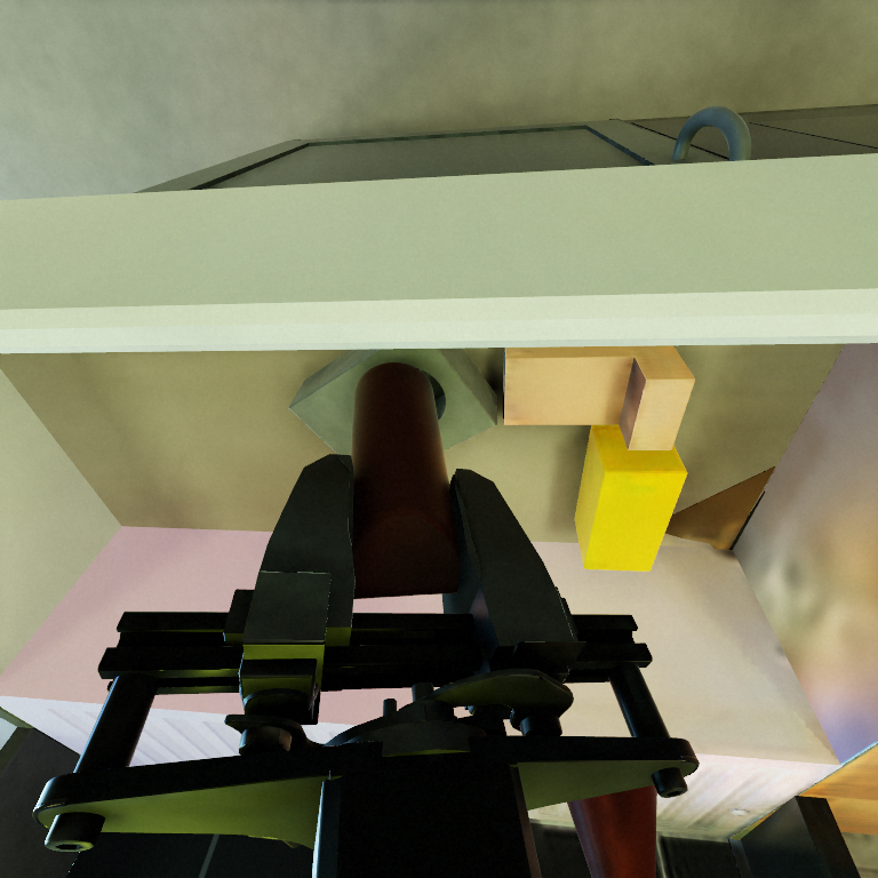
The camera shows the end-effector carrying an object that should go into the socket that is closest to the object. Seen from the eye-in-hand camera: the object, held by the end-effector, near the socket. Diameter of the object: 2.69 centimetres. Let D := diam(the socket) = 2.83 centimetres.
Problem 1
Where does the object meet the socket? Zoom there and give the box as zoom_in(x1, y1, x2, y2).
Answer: zoom_in(160, 290, 540, 670)
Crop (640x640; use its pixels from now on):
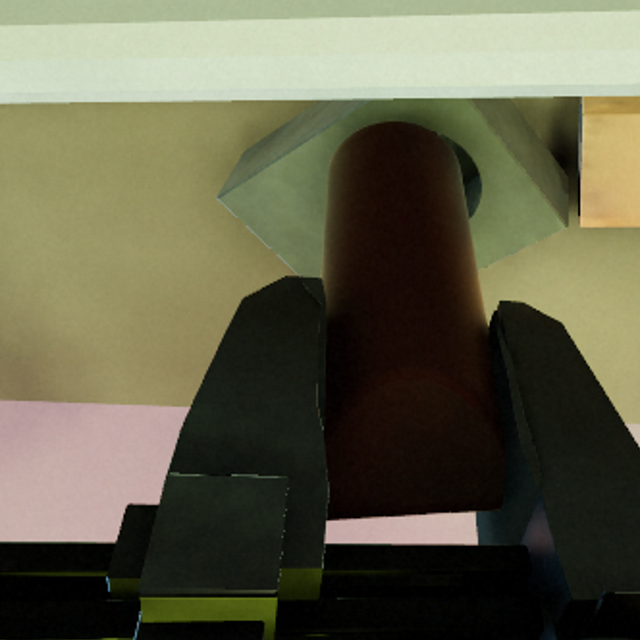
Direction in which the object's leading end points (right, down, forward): [-0.11, -0.64, 0.76]
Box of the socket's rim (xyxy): [350, 127, 481, 237]
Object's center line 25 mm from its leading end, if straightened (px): (371, 255)
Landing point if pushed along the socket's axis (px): (399, 161)
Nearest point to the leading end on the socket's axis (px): (411, 201)
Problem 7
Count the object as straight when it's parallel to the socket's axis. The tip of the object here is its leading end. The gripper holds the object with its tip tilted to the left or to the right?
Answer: The tip is tilted to the left.
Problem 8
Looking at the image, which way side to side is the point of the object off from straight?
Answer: Left
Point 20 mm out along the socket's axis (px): (401, 243)
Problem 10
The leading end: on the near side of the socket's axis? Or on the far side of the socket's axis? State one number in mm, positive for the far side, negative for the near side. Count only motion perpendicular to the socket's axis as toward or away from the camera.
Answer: -4.8
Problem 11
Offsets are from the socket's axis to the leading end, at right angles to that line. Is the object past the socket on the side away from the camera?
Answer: No
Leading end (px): (394, 177)
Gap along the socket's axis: 6.0 mm
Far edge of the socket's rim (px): (401, 234)
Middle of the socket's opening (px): (416, 185)
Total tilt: 11°
